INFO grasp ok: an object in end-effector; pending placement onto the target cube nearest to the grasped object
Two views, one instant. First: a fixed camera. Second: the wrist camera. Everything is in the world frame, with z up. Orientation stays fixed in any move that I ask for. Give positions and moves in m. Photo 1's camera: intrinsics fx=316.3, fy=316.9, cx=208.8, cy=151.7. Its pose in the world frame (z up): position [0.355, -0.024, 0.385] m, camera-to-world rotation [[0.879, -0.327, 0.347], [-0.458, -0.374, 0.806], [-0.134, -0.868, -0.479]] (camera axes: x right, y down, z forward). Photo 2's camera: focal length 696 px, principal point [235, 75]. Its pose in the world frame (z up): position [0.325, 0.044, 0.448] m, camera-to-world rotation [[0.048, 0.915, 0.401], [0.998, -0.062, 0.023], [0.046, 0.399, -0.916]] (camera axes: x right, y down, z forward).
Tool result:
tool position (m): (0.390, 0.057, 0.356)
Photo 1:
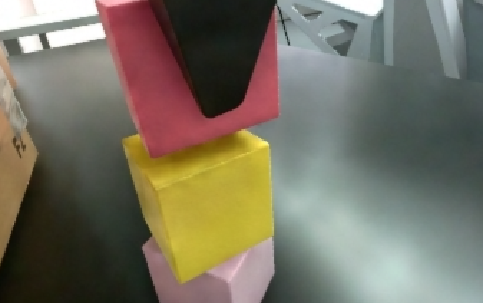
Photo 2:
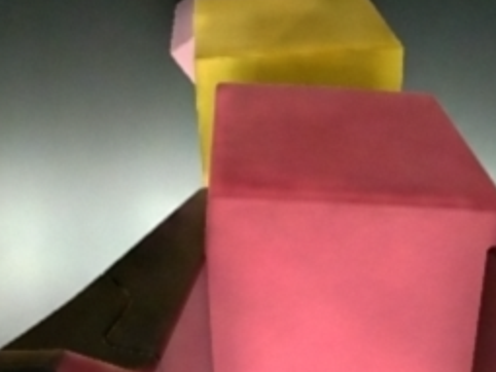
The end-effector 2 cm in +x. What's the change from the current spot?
(0.020, 0.000, 0.000)
